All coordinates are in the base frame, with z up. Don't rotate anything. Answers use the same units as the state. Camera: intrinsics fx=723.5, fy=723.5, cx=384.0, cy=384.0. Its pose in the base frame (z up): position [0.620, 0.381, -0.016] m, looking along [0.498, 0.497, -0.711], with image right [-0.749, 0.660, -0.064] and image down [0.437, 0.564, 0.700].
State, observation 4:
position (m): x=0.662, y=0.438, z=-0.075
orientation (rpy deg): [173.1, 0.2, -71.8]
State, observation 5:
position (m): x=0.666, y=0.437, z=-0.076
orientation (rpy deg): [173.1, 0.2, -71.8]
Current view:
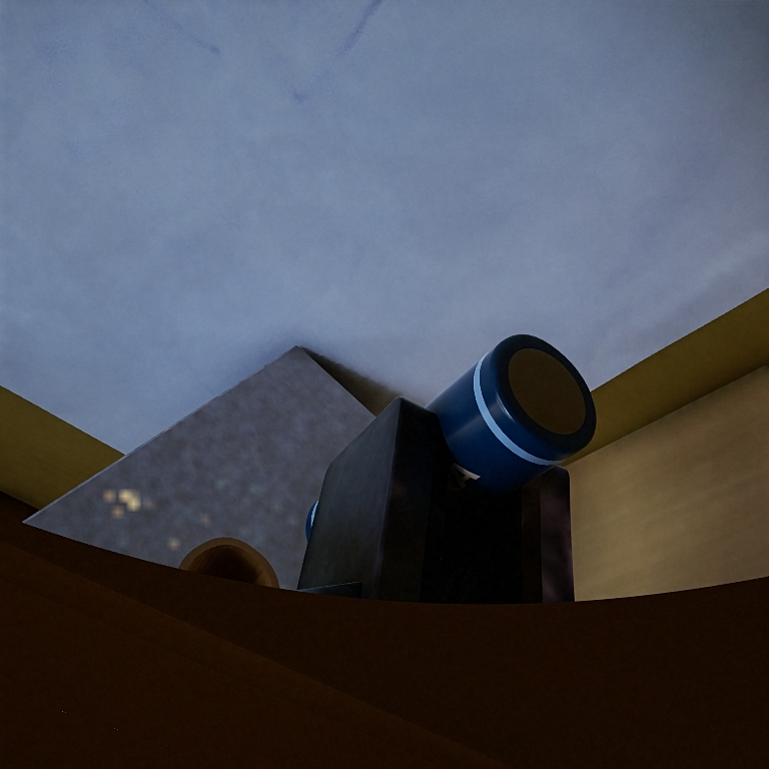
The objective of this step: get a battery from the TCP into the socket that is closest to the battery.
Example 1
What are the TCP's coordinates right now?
x=0.666, y=0.437, z=-0.076
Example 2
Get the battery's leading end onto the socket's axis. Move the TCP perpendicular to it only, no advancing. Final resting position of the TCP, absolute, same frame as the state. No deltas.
x=0.669, y=0.429, z=-0.080
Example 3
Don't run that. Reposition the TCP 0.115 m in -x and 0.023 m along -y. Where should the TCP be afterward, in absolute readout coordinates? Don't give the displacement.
x=0.551, y=0.414, z=-0.076
